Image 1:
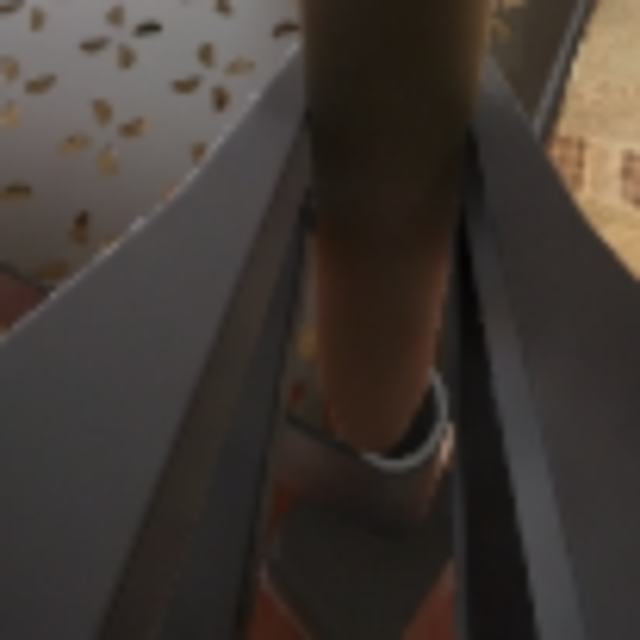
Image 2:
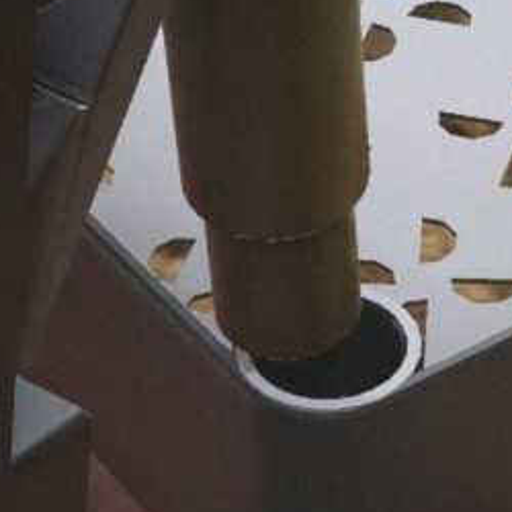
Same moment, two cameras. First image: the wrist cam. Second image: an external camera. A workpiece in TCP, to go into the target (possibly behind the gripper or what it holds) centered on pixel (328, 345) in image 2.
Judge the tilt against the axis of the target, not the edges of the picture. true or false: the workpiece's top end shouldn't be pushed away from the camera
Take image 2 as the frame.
false

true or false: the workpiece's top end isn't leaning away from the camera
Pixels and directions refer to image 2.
true

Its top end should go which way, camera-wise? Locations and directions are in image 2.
Away from the camera.

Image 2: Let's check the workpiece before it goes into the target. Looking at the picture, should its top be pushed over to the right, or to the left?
Right

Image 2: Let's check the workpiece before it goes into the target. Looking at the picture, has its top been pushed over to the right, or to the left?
Left

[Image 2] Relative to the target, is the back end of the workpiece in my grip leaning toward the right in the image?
No

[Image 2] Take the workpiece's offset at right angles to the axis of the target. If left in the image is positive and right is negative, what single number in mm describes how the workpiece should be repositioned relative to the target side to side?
-3.6 mm

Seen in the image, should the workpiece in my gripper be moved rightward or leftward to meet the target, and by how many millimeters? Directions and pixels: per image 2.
Rightward, 3.6 mm

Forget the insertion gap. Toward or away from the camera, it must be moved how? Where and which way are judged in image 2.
Toward the camera

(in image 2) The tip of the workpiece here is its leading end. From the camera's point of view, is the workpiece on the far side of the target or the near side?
The far side
